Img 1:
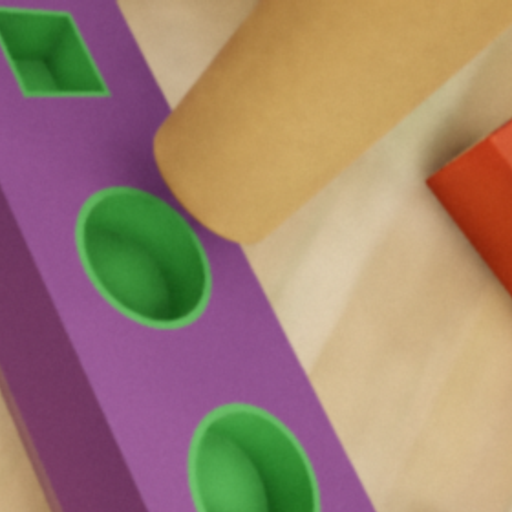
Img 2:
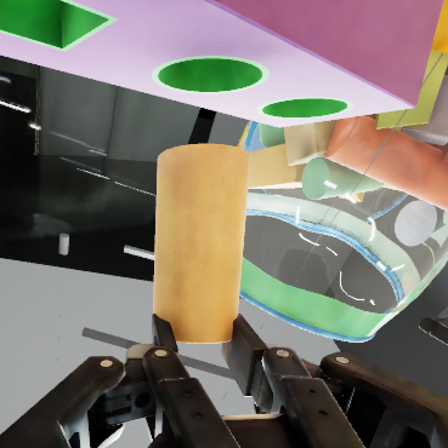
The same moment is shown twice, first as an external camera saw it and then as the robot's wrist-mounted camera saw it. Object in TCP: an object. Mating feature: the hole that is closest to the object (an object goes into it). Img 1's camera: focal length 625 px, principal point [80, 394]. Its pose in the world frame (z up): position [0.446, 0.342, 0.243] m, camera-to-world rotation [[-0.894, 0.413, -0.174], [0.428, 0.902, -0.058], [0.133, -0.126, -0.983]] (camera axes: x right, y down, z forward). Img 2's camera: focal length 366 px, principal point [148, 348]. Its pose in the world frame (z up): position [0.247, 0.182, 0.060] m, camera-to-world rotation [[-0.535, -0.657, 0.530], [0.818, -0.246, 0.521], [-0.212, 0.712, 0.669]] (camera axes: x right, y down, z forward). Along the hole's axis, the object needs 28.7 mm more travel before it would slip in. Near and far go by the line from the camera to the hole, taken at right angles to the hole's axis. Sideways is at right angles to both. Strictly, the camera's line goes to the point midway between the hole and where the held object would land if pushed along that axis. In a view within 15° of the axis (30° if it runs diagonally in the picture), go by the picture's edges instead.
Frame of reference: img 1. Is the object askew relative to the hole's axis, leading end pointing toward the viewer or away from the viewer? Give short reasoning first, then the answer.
Leading end at [212, 184]
50 mm back along its center line: [386, 4]
If it were straight, that would be at [382, 18]
The difference has a component of 15.1 px away from the viewer
At about 2.11 px/mm, that's 15.1 / 2.11 = 7.2 mm
Its back end leans asin(7.2 / 50) = 8° that way, so its leading end points toward the viewer
Answer: toward
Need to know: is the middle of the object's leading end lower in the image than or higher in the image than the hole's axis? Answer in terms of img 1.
higher
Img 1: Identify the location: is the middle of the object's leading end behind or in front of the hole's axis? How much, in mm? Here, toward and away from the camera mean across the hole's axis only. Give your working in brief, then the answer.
Img 1: leading end at [212, 184], hole at [146, 255]
Img 2: leading end at [203, 157], hole at [209, 77]
Let g be the gap along the axis, d the offset away from img 1's camera, and s the offset downward in img 1
s ≈ -1.5 mm
In img 1 it looks 23.6 mm out along the axis: 0.73 g + 0.68 d = 23.6
In img 2 it looks 26.6 mm out along the axis: 0.97 g - 0.24 d + 0.1 s = 26.6
Solving: g = 28.6 mm, d = 4.0 mm
Answer: behind, 4.0 mm
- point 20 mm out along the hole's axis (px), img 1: [188, 215]
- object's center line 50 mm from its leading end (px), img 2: [197, 279]
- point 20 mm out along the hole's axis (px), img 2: [204, 135]
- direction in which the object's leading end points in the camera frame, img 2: [0.02, -0.97, -0.23]
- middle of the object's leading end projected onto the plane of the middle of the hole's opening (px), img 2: [209, 73]
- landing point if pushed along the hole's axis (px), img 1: [150, 245]
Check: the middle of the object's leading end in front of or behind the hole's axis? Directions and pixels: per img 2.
in front
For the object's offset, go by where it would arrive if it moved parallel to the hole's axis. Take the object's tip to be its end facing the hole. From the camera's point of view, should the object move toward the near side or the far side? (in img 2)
Toward the far side.
